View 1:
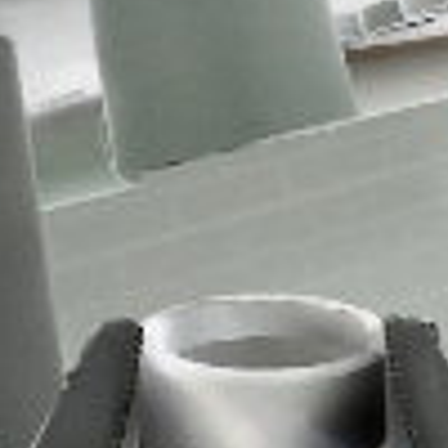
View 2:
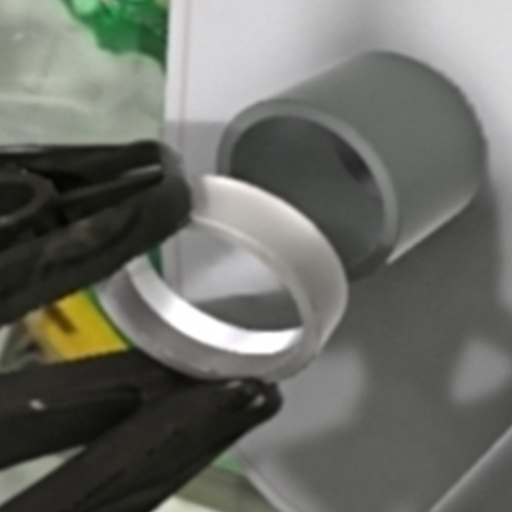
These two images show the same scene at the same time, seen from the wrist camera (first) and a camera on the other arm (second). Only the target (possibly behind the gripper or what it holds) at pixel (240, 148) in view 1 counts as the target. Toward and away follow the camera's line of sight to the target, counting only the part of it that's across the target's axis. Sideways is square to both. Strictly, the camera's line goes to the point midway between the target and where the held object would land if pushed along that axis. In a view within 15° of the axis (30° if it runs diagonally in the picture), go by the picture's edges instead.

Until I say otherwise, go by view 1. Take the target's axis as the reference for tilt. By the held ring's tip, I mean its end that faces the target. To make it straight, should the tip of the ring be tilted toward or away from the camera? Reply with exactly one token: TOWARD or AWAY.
AWAY
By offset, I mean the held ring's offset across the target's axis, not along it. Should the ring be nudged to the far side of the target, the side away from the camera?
No
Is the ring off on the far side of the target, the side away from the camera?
Yes
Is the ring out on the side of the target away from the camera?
Yes
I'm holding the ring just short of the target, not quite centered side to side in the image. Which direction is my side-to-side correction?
Rightward.
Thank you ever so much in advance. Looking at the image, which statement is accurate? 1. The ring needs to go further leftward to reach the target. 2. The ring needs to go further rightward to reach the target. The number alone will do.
2
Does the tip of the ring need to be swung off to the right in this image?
No.
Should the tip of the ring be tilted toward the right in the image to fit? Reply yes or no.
no
